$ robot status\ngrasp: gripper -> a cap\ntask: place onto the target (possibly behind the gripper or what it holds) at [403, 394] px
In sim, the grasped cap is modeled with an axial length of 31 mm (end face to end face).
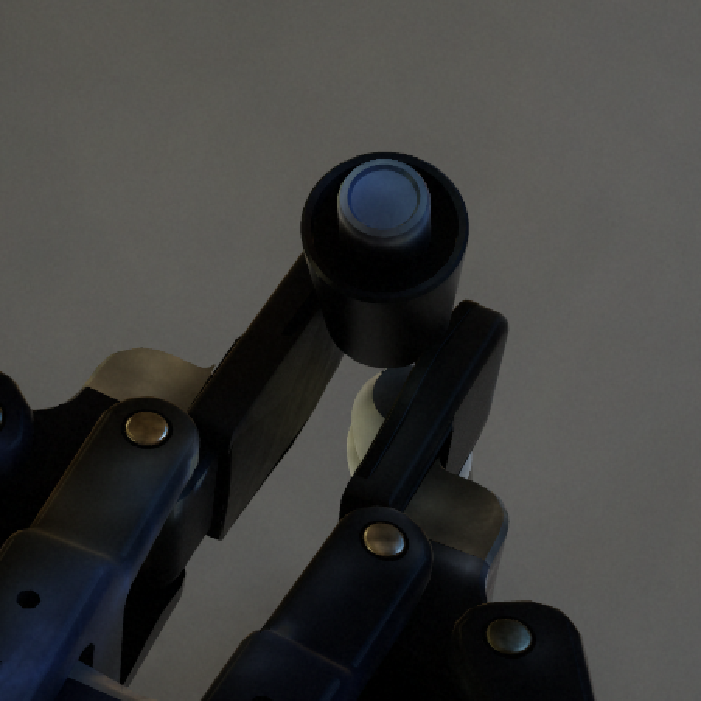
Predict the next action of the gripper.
Tilt the cap's rear end 4° toward the camera, pivoting on its leading end. Shift the cap 5.6 mm toward the camera. Then slide it straight on.
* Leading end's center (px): (387, 313)
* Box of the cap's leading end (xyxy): [323, 255, 451, 371]
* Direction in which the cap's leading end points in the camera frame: [-0.01, 0.34, 0.94]
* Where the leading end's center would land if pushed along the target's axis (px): (391, 353)
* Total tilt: 5°
